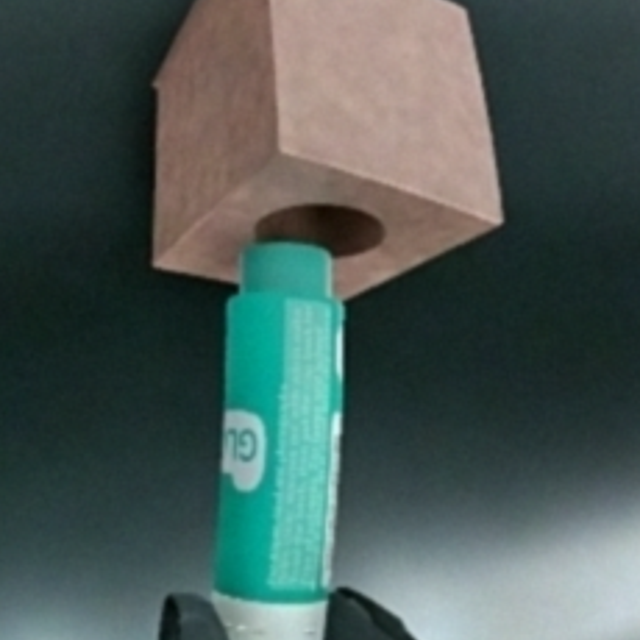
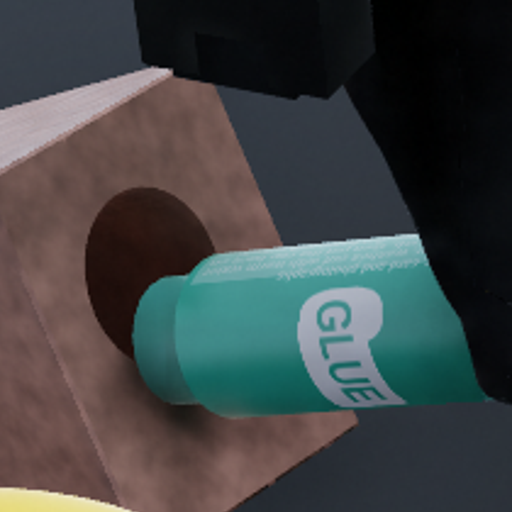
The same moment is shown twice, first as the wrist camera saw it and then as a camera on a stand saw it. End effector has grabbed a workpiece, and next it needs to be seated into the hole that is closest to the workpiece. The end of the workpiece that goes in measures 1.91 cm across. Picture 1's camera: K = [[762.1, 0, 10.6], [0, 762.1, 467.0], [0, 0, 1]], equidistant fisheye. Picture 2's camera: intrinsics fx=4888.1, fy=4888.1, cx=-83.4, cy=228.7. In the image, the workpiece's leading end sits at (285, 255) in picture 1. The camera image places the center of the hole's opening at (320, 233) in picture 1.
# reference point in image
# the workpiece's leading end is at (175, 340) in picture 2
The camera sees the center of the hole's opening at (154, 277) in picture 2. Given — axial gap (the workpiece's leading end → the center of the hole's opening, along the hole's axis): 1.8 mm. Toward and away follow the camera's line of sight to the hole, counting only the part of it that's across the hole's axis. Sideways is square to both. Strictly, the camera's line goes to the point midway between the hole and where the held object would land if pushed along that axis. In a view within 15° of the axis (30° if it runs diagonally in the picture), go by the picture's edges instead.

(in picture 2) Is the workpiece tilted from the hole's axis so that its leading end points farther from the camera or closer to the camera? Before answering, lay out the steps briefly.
Leading end at (175, 340)
30 mm back along its center line: (375, 323)
If it were straight, that would be at (355, 301)
The difference has a component of 16.8 px farther from the camera
At about 6.26 px/mm, that's 16.8 / 6.26 = 2.7 mm
Its back end leans asin(2.7 / 30) = 5° that way, so its leading end points closer to the camera
Answer: closer
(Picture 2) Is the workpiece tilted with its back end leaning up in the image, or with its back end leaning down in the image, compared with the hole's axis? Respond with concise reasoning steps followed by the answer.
Leading end at (175, 340)
30 mm back along its center line: (375, 323)
If it were straight, that would be at (355, 301)
The difference has a component of 26.2 px down in the image
At about 8.91 px/mm, that's 26.2 / 8.91 = 2.9 mm
Its back end leans asin(2.9 / 30) = 6° that way, so its leading end points up in the image
Answer: down
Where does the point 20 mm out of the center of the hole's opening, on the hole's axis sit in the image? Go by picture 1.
(321, 354)
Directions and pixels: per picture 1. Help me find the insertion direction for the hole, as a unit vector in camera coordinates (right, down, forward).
[0.09, -0.99, 0.09]
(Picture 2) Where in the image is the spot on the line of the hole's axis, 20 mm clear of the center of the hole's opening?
(271, 250)
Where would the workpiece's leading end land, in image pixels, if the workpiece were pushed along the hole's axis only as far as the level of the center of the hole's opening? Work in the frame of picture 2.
(165, 342)
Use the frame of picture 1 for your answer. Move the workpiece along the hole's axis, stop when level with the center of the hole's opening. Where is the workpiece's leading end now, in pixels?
(285, 245)
